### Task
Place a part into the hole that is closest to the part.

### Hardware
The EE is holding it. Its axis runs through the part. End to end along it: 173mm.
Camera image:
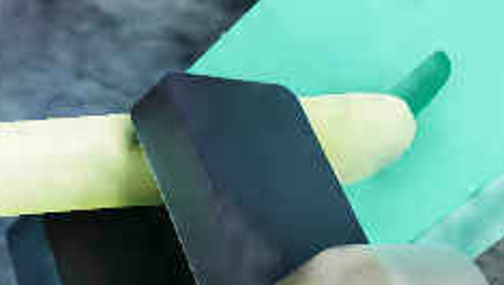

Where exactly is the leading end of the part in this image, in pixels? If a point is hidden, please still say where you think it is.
[393, 144]
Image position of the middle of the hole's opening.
[399, 105]
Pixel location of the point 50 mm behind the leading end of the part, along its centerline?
[140, 169]
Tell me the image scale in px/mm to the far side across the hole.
5.3
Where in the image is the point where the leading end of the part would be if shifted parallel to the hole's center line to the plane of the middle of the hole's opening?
[403, 143]
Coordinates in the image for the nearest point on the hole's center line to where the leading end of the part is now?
[389, 105]
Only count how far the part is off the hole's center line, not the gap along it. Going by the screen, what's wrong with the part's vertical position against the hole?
It's low
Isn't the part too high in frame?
No
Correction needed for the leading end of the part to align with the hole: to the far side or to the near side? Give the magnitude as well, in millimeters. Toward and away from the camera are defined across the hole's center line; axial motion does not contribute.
Far side, 0.5 mm
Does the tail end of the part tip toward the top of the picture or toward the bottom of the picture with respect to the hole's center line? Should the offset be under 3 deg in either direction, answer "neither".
neither
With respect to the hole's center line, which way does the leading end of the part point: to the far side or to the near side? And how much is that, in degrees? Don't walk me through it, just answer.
Near side, 3 deg
